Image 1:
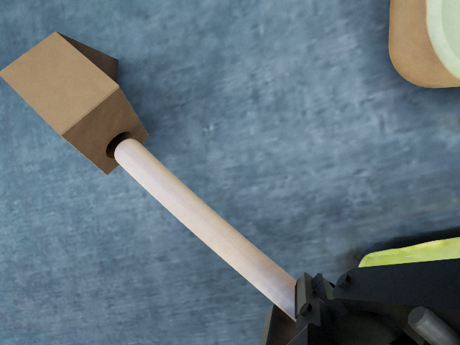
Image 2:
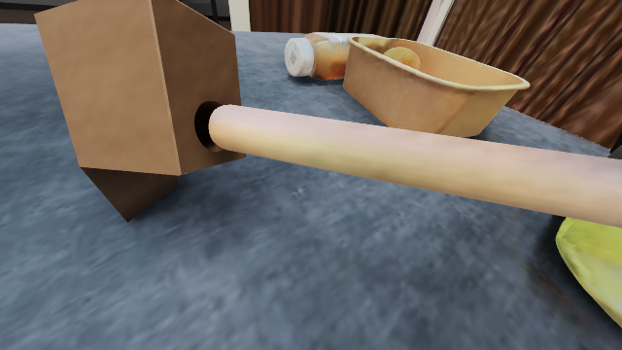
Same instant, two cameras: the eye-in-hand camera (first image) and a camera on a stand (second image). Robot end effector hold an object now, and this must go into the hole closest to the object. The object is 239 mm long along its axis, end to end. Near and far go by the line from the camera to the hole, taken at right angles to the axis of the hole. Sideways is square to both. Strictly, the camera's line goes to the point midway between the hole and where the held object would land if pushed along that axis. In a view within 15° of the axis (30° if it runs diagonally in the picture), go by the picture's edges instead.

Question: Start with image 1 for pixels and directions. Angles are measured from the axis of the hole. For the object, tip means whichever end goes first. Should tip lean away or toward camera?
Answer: away
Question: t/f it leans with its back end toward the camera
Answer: false
